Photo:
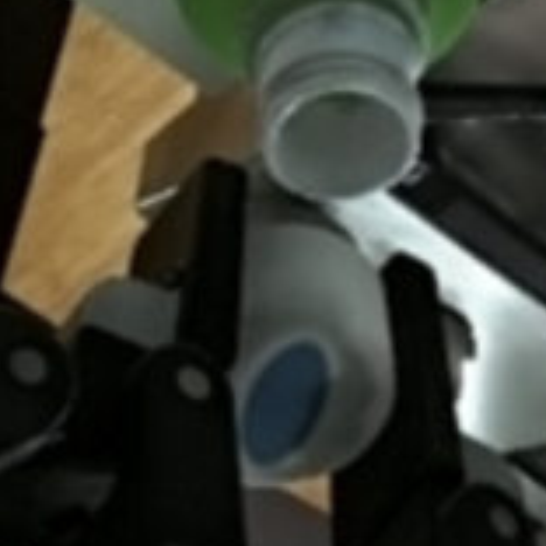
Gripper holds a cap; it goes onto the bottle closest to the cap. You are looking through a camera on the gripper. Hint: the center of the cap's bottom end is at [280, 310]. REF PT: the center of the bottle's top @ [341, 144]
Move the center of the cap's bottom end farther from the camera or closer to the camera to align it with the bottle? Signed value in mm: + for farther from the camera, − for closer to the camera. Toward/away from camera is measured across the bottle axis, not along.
-6.3
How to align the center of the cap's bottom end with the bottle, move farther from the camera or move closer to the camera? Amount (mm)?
6.3 mm closer
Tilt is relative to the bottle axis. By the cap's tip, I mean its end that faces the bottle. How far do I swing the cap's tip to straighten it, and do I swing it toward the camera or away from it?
8°, toward the camera
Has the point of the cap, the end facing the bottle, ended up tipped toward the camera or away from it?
Away from it
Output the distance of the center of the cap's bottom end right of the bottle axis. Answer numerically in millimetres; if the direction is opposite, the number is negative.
-9.7
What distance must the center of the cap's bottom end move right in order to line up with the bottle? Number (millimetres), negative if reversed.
9.7
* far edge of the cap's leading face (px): [283, 393]
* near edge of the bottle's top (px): [341, 81]
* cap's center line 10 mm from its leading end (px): [282, 363]
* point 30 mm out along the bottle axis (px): [349, 295]
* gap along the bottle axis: 26.4 mm
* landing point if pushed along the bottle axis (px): [282, 177]
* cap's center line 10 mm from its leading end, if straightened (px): [279, 371]
